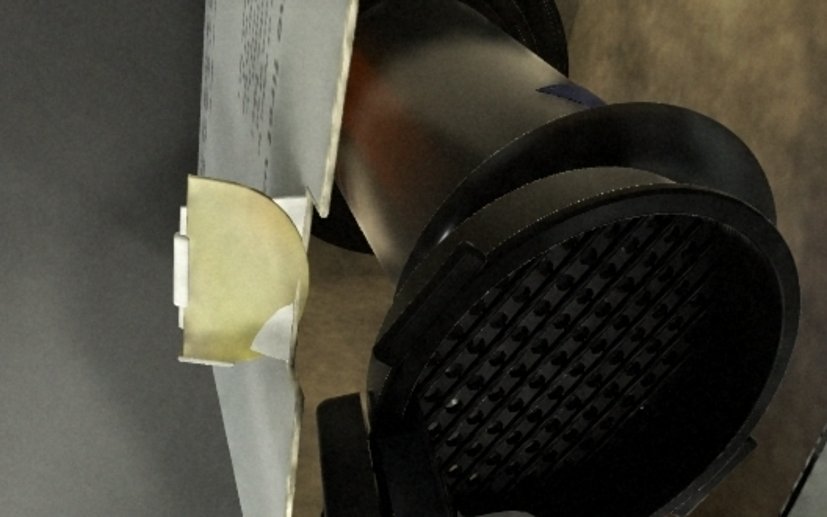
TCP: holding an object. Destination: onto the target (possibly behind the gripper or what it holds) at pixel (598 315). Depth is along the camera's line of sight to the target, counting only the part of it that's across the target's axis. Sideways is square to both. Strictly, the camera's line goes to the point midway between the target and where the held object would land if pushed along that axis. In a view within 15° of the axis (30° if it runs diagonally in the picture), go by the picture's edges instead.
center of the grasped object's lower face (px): (550, 349)
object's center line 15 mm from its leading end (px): (591, 404)
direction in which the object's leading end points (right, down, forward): [-0.35, -0.57, 0.74]
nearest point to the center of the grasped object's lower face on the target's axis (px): (649, 373)
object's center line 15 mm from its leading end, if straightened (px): (591, 403)
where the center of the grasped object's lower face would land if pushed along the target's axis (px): (505, 290)
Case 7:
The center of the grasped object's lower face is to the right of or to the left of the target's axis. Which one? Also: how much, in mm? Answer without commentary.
left, 10.3 mm
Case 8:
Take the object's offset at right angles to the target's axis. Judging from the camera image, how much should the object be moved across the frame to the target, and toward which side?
10.3 mm toward the right
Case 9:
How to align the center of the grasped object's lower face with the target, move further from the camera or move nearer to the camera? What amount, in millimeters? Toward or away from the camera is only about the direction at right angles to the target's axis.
further, 19.1 mm
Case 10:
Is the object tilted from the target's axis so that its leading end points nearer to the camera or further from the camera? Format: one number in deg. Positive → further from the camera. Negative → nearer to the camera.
-1
